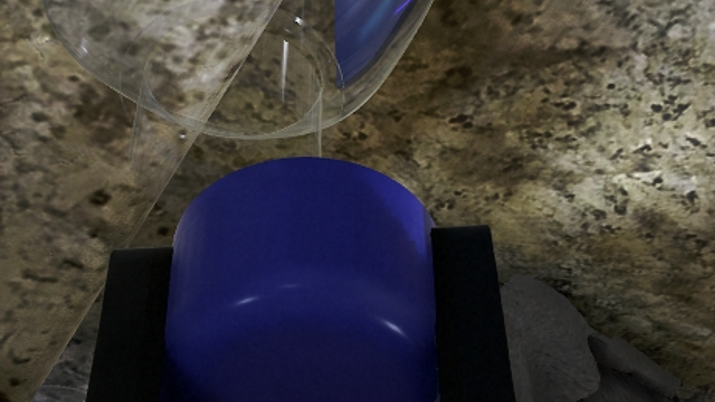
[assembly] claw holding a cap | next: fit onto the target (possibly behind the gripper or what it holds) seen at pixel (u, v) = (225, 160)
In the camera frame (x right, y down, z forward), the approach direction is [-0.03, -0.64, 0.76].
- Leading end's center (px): [307, 255]
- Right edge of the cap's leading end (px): [438, 261]
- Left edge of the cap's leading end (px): [172, 248]
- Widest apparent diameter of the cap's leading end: 266 px
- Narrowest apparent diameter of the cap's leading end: 187 px
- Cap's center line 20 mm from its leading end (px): [304, 393]
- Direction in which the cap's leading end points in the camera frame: [-0.03, -0.63, 0.77]

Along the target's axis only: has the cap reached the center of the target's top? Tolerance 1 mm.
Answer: No
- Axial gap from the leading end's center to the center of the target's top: 21 mm
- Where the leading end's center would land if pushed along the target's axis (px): [309, 138]

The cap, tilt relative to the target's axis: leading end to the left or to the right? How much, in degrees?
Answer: Left, 0.1°

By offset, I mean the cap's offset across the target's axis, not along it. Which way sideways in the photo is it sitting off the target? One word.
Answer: right

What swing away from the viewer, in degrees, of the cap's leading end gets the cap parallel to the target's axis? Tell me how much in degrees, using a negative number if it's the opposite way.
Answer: -0.8

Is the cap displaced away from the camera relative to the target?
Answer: No
